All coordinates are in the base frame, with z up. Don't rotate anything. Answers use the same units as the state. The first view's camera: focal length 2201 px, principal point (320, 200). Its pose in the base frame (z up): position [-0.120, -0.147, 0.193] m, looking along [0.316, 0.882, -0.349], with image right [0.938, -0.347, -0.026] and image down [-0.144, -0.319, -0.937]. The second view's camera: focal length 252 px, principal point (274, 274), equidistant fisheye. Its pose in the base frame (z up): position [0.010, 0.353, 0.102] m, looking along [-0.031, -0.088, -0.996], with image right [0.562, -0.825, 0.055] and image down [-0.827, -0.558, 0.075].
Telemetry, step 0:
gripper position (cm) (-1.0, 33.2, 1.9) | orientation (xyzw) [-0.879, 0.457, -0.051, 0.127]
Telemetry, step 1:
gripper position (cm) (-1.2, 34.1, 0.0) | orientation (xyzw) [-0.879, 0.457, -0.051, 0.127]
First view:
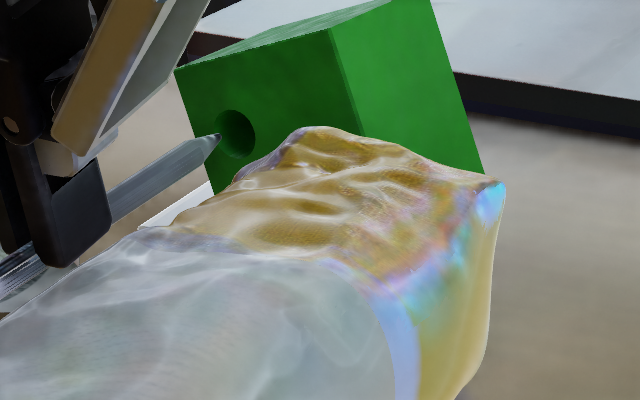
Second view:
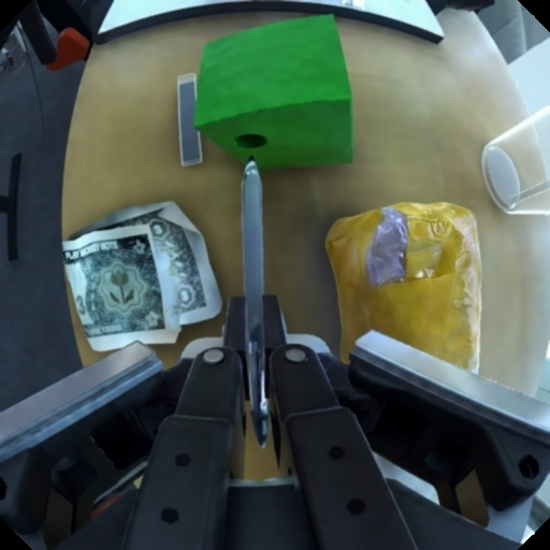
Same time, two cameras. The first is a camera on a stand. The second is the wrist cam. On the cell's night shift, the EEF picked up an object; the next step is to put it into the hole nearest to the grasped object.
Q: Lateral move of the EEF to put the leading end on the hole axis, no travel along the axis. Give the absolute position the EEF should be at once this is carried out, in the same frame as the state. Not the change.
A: (-1.2, 34.1, -0.2)
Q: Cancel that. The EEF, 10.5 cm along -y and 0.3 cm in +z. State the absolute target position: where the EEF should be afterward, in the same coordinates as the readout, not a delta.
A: (-1.2, 23.6, 0.3)
